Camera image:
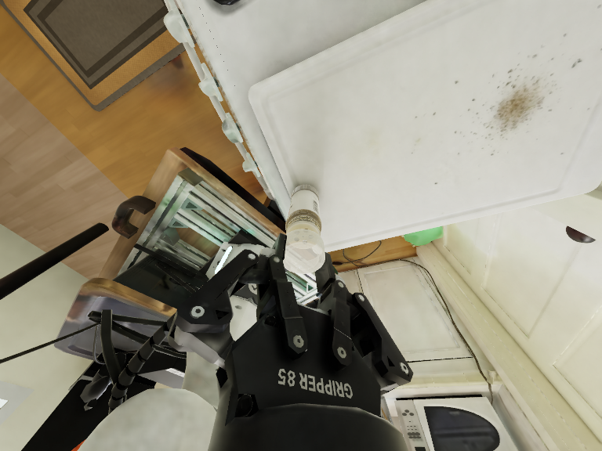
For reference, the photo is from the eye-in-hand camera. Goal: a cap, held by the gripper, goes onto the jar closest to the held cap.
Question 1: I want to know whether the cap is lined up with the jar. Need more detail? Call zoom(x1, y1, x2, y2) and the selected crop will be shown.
zoom(250, 180, 350, 280)
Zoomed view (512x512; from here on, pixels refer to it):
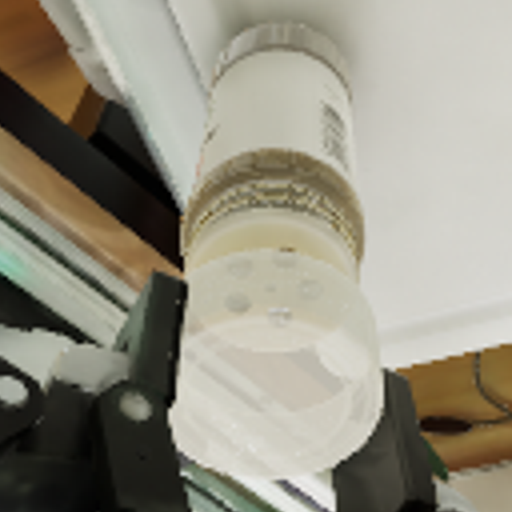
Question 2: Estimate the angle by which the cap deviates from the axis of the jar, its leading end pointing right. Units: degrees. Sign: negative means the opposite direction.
0
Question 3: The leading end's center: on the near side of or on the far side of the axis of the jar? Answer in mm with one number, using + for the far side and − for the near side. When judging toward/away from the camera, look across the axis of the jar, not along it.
-5.1
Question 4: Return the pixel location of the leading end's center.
(267, 338)
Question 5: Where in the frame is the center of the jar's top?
(270, 288)
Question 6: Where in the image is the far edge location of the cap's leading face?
(264, 416)
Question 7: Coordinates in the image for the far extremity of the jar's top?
(267, 354)
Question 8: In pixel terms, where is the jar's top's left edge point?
(182, 284)
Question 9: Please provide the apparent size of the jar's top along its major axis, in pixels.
176
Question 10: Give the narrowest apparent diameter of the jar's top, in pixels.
138
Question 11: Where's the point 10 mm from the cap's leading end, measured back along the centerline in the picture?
(266, 372)
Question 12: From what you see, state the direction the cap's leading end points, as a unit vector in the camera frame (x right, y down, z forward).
[0.03, -0.56, 0.83]
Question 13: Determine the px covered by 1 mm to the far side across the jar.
3.5
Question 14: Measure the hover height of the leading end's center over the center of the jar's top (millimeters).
22.6
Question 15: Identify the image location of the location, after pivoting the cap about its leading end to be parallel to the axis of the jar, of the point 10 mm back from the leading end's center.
(266, 373)
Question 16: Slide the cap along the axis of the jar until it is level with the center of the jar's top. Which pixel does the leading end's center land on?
(270, 270)
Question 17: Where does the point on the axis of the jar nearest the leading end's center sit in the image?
(267, 357)
